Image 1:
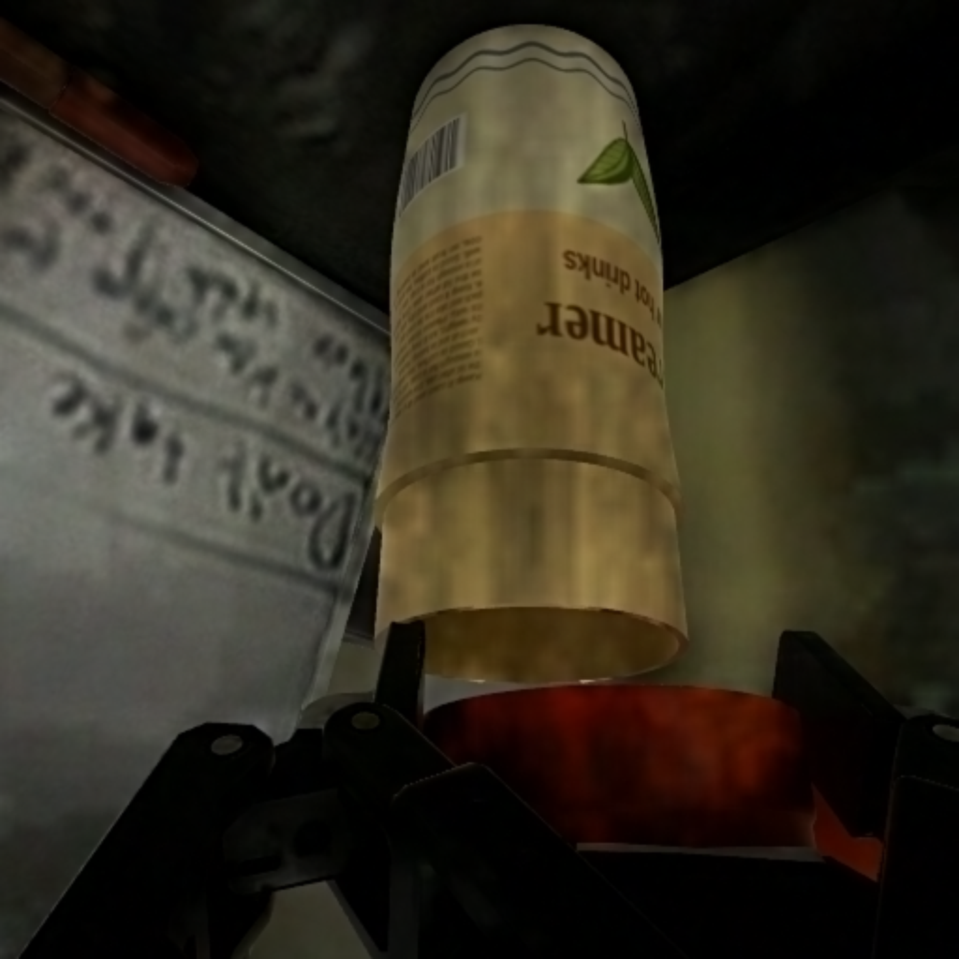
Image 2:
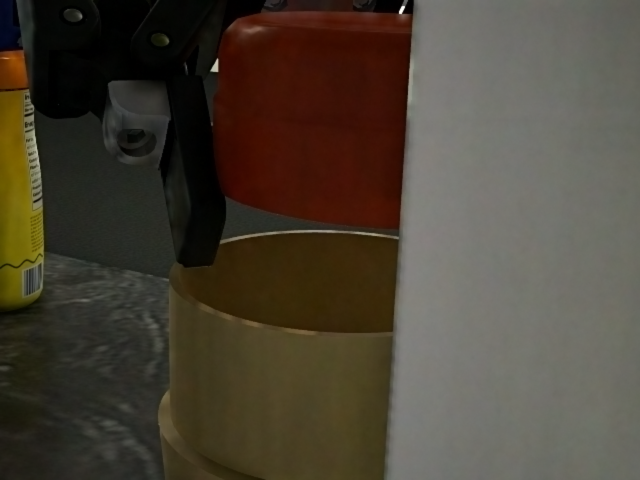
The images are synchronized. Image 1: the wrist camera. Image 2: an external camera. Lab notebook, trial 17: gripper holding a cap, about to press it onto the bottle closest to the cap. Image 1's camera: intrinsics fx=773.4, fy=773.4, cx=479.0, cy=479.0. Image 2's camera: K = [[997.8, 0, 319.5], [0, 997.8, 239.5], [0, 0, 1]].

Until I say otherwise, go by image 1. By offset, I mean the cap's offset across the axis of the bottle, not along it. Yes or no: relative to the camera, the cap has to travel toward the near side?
No

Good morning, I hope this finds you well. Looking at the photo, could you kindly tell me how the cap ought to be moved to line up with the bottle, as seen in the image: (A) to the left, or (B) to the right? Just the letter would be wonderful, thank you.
A
